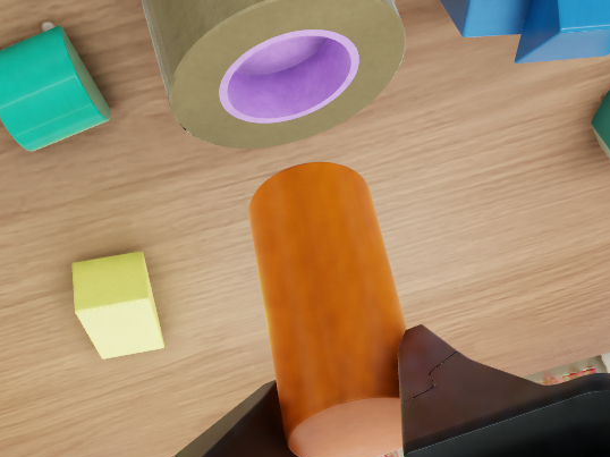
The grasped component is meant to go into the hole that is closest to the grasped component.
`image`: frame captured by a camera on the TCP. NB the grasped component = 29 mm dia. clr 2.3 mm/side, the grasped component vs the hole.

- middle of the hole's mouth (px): [289, 79]
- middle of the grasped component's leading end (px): [309, 204]
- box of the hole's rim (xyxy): [227, 35, 350, 118]
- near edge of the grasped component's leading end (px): [296, 163]
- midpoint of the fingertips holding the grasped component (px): [358, 364]
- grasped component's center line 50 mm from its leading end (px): [349, 388]
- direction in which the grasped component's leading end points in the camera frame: [-0.15, -0.83, 0.54]
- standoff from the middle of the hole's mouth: 41.0 mm
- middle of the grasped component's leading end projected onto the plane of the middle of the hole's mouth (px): [263, 62]
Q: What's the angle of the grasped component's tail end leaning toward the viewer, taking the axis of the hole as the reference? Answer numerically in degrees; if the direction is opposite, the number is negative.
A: 14
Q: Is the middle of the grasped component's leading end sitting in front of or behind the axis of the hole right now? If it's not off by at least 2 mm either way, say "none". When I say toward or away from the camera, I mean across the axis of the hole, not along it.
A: in front
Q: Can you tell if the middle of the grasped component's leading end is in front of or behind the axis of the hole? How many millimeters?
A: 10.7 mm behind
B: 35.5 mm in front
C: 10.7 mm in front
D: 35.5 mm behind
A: C
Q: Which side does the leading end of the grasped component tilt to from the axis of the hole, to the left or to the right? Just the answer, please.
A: right
